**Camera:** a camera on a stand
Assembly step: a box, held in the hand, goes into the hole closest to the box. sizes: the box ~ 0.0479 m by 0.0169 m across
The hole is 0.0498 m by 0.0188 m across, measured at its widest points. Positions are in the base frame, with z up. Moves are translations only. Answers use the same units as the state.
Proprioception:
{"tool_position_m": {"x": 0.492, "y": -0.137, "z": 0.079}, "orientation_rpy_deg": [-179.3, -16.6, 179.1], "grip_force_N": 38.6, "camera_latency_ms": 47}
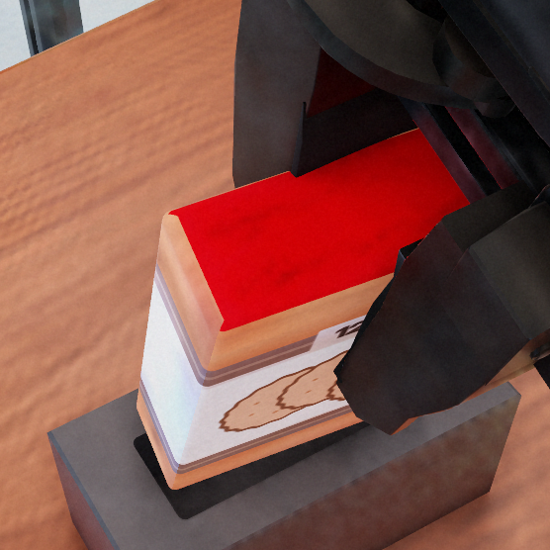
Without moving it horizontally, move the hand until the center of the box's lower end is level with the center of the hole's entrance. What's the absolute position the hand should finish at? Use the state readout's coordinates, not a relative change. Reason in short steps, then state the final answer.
Now at {"x": 0.492, "y": -0.137, "z": 0.079}
Move by {"x": 0.000, "y": 0.000, "z": -0.004}
x: 0.492 + 0.000 = 0.492
y: -0.137 + 0.000 = -0.137
z: 0.079 - 0.004 = 0.075
Answer: {"x": 0.492, "y": -0.137, "z": 0.075}
